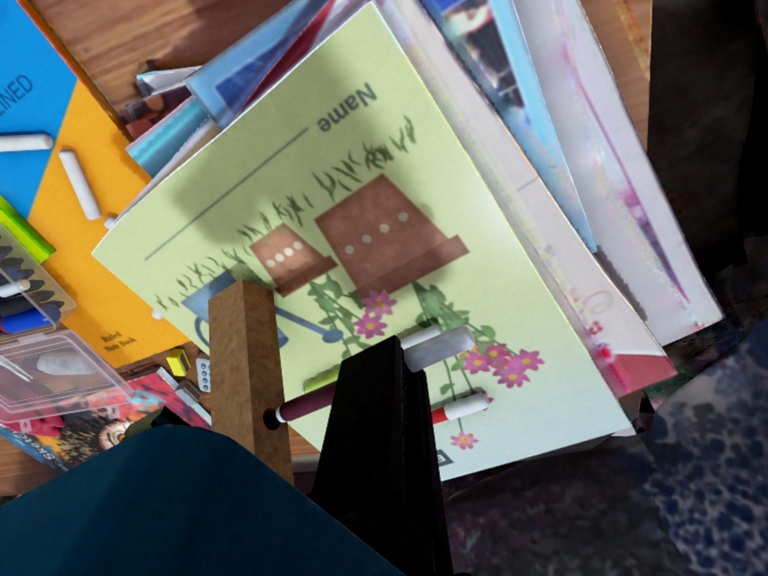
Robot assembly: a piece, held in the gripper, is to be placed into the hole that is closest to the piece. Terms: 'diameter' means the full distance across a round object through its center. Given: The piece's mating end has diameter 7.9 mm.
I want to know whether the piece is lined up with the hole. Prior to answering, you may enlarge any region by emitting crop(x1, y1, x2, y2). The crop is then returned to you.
crop(250, 370, 350, 470)
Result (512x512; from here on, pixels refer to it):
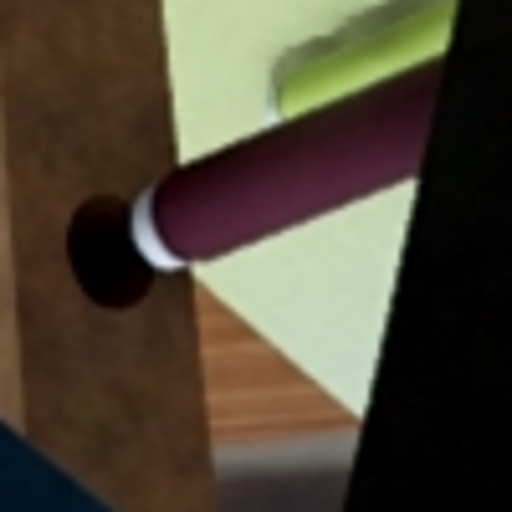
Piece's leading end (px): [148, 233]
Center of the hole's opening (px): [112, 251]
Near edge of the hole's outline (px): [70, 268]
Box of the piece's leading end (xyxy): [119, 193, 176, 273]
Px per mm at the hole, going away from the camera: 9.4
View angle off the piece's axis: 50°
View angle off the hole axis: 45°
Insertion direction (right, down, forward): [-0.81, 0.42, 0.41]
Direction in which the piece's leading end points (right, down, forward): [-0.84, 0.42, 0.35]
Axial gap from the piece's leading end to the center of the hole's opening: 2.5 mm
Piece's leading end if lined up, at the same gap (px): [134, 241]
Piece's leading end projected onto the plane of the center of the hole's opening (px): [126, 242]

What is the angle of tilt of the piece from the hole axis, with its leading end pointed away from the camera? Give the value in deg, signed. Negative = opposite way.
-4

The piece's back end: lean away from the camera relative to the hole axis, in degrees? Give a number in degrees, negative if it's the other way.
4

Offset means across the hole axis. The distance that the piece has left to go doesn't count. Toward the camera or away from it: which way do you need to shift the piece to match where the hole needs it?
Toward

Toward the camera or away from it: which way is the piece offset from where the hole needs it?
Away
